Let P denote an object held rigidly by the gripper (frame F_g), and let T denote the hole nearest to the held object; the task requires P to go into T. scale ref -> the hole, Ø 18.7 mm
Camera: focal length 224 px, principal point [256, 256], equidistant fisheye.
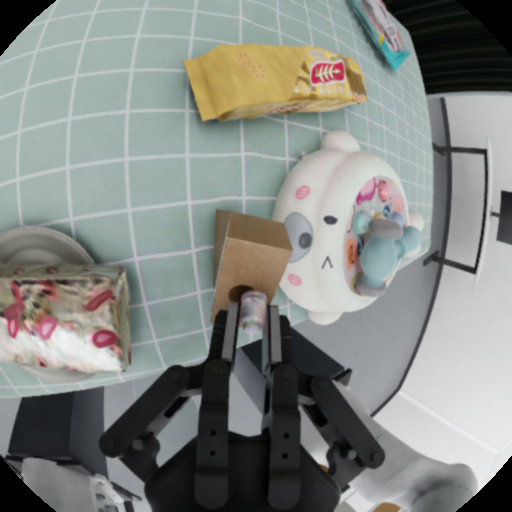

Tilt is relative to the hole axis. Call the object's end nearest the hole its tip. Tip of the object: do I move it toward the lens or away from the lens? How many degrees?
Away from the lens, 5°
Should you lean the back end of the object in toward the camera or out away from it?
toward
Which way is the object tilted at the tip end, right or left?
Right
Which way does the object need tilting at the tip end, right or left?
Left
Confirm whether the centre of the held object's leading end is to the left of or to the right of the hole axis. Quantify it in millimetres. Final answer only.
7.3 mm right
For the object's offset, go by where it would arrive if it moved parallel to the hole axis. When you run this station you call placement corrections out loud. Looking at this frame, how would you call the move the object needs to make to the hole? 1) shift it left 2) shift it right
1
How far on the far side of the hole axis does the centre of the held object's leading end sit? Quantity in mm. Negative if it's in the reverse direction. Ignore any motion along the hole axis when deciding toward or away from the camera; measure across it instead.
-0.7
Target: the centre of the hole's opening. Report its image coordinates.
[242, 295]
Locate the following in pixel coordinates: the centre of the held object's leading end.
[253, 298]
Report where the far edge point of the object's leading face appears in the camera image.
[253, 306]
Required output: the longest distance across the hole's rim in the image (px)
29
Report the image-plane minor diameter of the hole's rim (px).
20
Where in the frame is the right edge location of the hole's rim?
[257, 295]
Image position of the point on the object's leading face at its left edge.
[241, 297]
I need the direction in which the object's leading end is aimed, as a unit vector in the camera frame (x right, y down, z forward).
[0.04, -0.62, 0.78]
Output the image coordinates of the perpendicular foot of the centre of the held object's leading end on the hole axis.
[242, 299]
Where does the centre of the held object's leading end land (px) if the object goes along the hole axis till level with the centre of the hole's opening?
[253, 294]
